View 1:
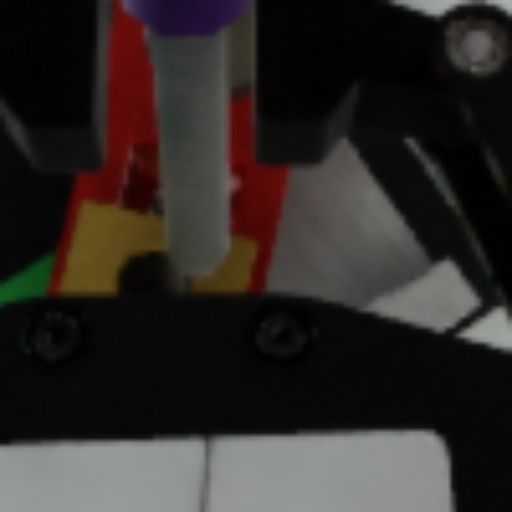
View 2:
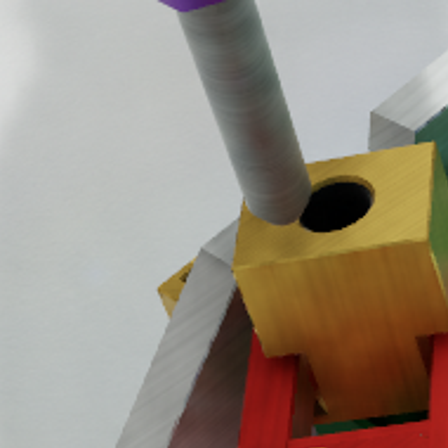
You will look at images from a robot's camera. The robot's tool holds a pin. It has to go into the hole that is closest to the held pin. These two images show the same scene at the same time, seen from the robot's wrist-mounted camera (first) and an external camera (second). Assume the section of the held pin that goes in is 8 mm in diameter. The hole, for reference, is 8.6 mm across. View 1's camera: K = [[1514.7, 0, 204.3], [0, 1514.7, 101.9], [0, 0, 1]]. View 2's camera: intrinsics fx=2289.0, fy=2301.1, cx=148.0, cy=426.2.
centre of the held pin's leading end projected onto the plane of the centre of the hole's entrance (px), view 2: (291, 230)
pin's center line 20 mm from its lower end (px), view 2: (254, 121)

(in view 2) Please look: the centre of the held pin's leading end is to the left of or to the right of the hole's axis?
left

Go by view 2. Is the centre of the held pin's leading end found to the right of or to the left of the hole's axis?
left
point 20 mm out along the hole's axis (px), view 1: (154, 258)
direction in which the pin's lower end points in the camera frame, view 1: [0.02, 0.62, 0.79]
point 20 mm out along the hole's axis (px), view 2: (288, 73)
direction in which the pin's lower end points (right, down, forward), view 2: [0.21, 0.39, 0.90]

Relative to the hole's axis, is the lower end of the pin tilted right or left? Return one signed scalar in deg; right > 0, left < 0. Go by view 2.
-1

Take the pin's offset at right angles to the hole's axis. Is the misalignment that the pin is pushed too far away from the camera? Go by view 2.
No

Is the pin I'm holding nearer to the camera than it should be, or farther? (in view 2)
It's nearer than it should be.
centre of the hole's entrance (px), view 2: (333, 204)

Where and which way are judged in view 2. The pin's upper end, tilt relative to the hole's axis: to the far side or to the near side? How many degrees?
near side, 22°

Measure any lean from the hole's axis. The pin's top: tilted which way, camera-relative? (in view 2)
Toward the camera.
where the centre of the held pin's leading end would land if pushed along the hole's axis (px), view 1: (197, 267)
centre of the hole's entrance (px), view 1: (154, 285)
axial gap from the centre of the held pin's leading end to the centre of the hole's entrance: 3.7 mm
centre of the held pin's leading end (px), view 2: (283, 207)
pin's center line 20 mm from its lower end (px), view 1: (194, 172)
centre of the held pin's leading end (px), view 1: (197, 262)
